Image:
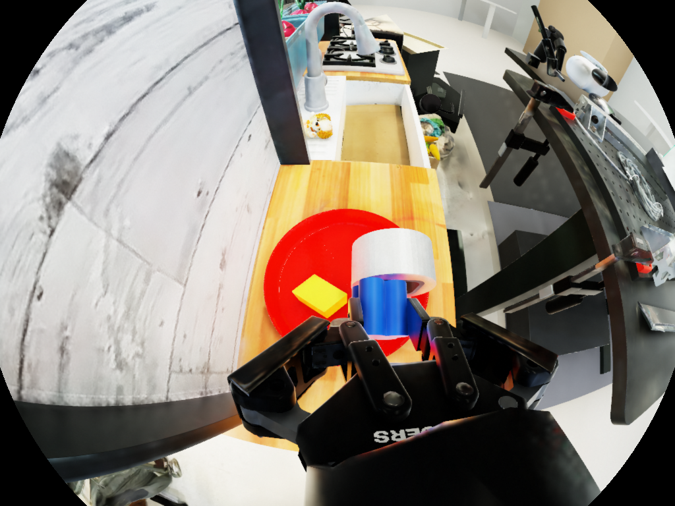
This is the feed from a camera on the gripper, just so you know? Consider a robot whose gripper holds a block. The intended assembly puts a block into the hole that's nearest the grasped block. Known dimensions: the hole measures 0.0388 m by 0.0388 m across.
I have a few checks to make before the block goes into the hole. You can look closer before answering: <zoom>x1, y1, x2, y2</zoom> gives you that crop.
<zoom>300, 230, 440, 370</zoom>
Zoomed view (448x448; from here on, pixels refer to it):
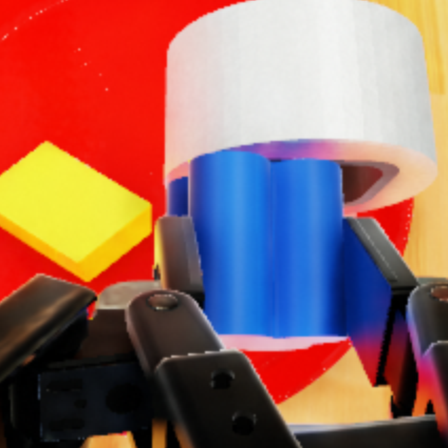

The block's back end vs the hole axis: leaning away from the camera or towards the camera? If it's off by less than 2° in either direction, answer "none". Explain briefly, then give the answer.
If it were straight, the block would be seen about 73° from end-on
It's seen about 73° from end-on
Its back end leans 73 - 73 = 0°
Answer: none

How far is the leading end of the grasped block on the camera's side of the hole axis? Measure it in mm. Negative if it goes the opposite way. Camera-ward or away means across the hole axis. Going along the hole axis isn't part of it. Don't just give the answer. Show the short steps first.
Leading end at (251, 178), hole at (301, 186)
Gap along the axis ≈ 4.8 mm
Pushed straight in, it lands at (251, 158)
Its miss has a component of 29.7 px towards the camera
Scale that way ≈ 1.17 px/mm
Offset = 29.7 / 1.17 = 25.4 mm
Answer: 25.4

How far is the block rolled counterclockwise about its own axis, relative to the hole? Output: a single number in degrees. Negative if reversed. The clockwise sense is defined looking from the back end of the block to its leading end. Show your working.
Across its leading end, its midline runs from (178, 171) to (320, 184)
Matched to the hole, that would run from (175, 176) to (325, 179)
So it's rolled about 13° clockwise
Answer: -13

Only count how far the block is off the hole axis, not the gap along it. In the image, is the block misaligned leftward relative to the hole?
Yes

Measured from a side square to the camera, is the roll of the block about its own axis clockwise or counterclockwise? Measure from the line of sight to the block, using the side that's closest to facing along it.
Clockwise

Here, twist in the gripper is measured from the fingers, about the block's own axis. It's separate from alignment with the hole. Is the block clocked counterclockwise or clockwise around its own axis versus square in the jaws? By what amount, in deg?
13° clockwise

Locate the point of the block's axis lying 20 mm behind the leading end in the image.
(252, 261)

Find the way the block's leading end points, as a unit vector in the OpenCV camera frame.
[0.04, -0.91, 0.42]

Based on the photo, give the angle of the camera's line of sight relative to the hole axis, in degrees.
74

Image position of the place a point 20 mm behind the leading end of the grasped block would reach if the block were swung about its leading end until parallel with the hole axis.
(252, 261)

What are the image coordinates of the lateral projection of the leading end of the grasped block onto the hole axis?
(301, 204)

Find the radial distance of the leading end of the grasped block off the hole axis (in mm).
28.3
